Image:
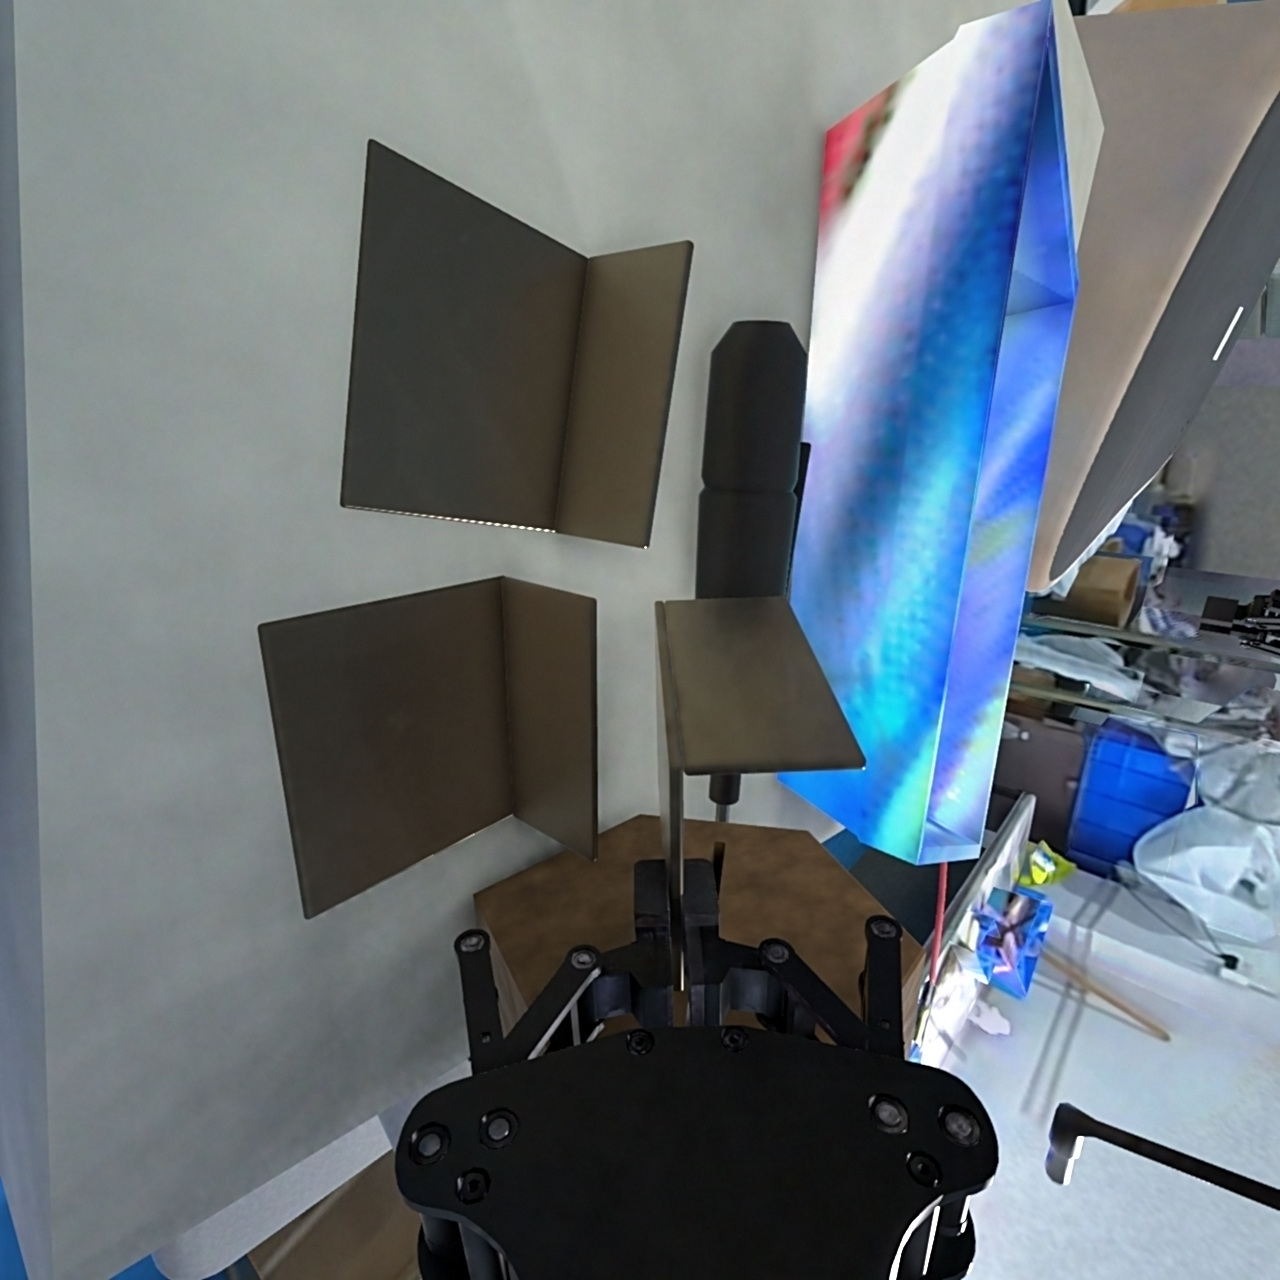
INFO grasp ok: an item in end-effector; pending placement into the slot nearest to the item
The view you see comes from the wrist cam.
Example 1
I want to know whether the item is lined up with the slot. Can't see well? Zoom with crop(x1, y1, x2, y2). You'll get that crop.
crop(290, 470, 1020, 1200)
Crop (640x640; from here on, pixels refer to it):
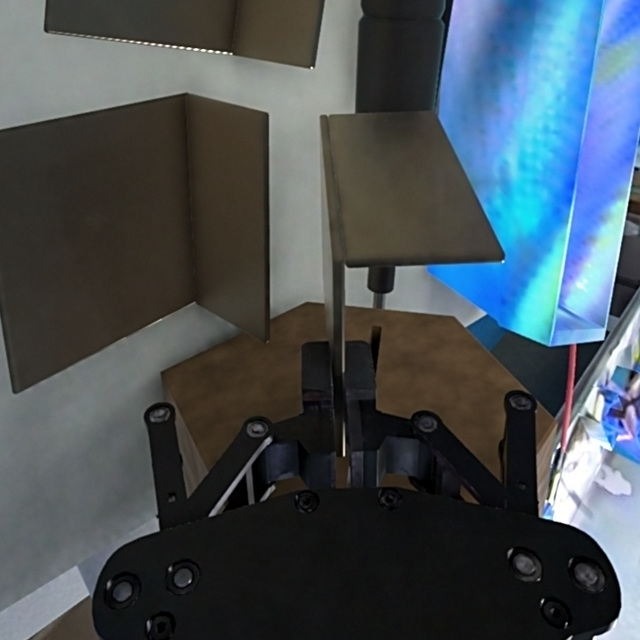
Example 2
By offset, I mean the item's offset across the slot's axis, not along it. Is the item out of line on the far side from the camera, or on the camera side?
On the far side from the camera, 1.8 mm.
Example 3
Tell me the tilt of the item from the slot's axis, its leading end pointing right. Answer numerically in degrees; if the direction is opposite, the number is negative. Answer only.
0
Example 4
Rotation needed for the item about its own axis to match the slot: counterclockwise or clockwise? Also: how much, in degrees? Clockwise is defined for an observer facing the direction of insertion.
12° clockwise
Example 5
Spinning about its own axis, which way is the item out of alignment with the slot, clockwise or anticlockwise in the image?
It's out anticlockwise.
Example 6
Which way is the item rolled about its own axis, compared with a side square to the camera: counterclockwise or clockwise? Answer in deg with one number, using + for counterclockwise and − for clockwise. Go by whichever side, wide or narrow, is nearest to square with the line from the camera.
3
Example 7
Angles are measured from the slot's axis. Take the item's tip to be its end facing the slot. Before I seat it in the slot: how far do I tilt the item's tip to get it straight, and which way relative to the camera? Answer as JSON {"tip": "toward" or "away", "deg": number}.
{"tip": "toward", "deg": 9}
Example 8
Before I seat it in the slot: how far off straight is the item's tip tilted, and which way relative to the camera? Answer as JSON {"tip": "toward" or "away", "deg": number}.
{"tip": "away", "deg": 9}
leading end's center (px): (332, 351)
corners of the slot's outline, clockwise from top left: (371, 325), (382, 326), (360, 498), (344, 496)
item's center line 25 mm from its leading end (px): (331, 294)
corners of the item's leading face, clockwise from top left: (322, 276), (330, 276), (345, 455), (334, 456)
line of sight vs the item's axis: 44°
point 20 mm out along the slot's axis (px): (368, 347)
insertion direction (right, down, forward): [0.01, 0.94, 0.33]
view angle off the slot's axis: 49°
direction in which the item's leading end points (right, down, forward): [0.03, 0.88, 0.47]
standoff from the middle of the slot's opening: 16.6 mm
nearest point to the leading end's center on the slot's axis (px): (367, 356)
